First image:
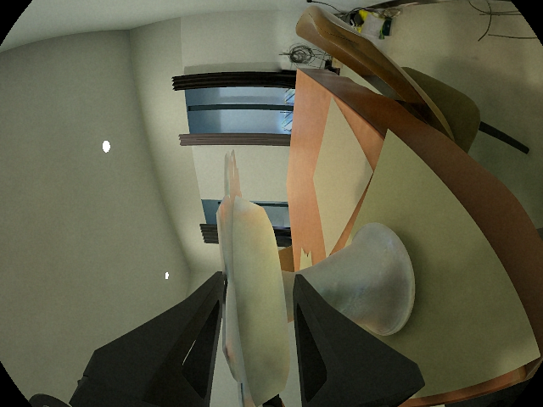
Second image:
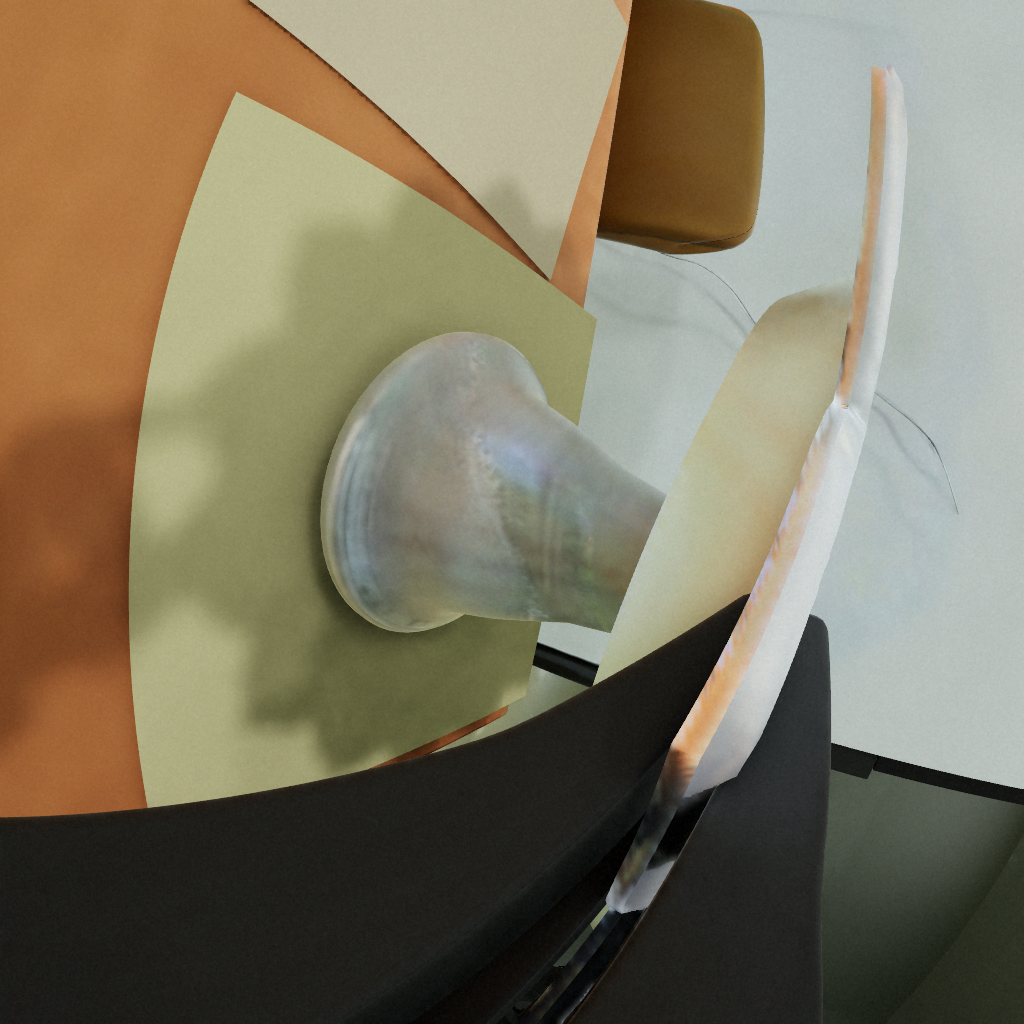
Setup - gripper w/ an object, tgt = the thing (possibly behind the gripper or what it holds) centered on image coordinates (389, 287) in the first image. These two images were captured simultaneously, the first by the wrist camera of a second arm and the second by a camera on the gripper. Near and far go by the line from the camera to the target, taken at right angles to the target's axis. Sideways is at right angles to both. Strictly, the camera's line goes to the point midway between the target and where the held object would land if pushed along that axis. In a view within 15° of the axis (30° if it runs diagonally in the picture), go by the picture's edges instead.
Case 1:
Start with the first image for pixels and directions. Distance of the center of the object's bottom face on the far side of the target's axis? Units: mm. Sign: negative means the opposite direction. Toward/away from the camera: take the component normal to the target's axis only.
7.0
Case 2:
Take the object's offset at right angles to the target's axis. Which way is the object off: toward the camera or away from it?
Away from the camera, 7.0 mm.
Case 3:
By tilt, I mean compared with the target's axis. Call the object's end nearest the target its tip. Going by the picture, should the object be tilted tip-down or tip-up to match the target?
tip-down
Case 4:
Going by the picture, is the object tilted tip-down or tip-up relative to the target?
tip-up
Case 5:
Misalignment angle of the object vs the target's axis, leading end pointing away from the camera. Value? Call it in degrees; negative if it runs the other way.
2
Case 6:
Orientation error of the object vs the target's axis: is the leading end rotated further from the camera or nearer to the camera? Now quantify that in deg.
Further, 2 deg
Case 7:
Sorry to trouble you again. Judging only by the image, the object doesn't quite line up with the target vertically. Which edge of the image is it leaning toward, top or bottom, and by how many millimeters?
Top, 11.3 mm
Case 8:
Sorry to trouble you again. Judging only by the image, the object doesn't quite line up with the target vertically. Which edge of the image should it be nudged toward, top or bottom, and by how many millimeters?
Bottom, 11.3 mm
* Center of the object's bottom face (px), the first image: (377, 279)
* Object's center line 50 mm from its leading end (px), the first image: (341, 287)
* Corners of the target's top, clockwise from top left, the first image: (387, 127), (541, 356), (363, 402), (337, 260)
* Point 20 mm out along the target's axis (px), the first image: (375, 288)
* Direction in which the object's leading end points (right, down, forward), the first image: [0.99, -0.07, 0.11]
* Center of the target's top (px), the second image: (427, 509)
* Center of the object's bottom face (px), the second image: (449, 486)
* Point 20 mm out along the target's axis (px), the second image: (459, 518)
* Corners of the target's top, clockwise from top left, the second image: (236, 89), (598, 319), (526, 696), (155, 848)
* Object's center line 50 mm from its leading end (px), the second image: (537, 522)
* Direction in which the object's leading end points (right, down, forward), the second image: [-0.78, -0.32, 0.54]
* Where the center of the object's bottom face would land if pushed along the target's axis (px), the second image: (430, 482)
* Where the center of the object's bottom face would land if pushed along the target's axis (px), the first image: (386, 278)
